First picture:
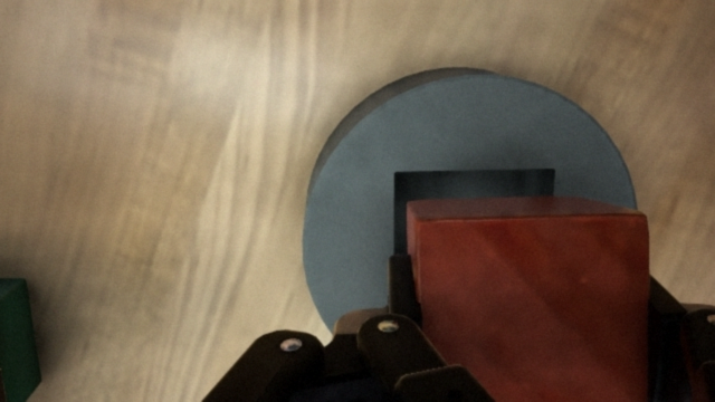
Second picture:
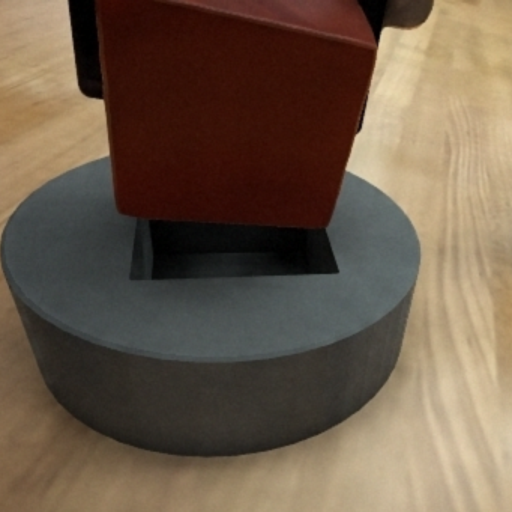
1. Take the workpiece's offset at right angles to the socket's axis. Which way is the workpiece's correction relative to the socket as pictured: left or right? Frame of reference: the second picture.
Right
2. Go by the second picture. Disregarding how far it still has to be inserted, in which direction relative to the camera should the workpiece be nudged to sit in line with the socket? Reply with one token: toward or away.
toward
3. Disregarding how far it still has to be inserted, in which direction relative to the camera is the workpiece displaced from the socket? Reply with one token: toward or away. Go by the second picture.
away
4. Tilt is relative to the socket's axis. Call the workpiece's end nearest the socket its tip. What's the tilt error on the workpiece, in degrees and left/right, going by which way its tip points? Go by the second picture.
6° left
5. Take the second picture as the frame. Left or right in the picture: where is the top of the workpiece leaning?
Right
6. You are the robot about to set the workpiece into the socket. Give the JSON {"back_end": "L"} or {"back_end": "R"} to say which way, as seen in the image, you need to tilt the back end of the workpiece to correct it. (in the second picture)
{"back_end": "L"}
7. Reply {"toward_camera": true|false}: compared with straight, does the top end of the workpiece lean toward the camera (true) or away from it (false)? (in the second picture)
{"toward_camera": true}
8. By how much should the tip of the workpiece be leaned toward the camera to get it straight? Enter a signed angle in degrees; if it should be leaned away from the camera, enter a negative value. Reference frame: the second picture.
11°
